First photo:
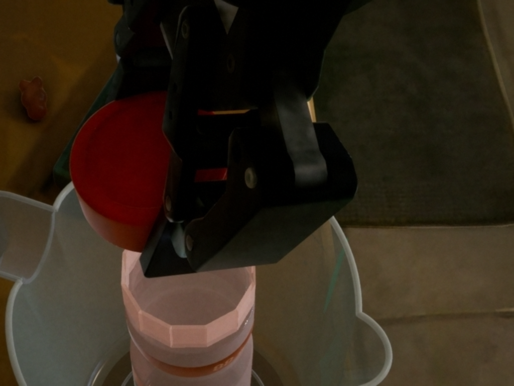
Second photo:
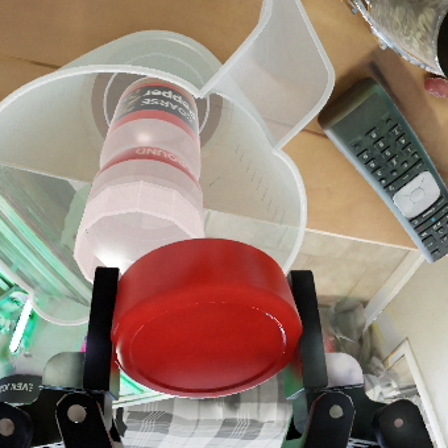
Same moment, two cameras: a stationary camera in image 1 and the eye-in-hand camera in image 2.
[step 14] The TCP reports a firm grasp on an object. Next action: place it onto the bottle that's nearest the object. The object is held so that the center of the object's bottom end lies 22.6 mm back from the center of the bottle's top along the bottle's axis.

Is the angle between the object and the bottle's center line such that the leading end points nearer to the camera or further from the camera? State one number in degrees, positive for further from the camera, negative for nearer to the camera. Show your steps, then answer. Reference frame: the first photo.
If it were straight, the object would be seen about 33° from end-on
It's seen about 34° from end-on
Its tail end leans 34 - 33 = 1° further from the camera, so its leading end points nearer to the camera
=> -1
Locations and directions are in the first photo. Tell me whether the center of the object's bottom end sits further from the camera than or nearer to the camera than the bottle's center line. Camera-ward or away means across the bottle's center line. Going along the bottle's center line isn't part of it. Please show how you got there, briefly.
The first photo: leading end at (158, 185), bottle at (188, 267)
The second photo: leading end at (202, 304), bottle at (138, 260)
Let g be the gap along the axis, d the offset away from the first photo's camera, and s the offset to the right in the first photo
s ≈ -9.0 mm
In the first photo it looks 28.5 mm out along the axis: 0.48 g + 0.88 d + 0.02 s = 28.5
In the second photo it looks 11.3 mm out along the axis: 0.72 g + 0.06 d + 0.69 s = 11.3
Solving: g = 22.6 mm, d = 20.2 mm
=> further
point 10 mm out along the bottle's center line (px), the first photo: (188, 253)
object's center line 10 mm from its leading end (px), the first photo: (154, 169)
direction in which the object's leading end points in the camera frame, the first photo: [0.06, 0.54, 0.84]
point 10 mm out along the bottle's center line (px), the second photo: (136, 281)
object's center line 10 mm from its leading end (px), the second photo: (204, 329)
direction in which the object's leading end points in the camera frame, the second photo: [-0.10, -0.48, 0.87]
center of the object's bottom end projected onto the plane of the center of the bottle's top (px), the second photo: (200, 254)
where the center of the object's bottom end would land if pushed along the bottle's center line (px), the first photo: (160, 219)
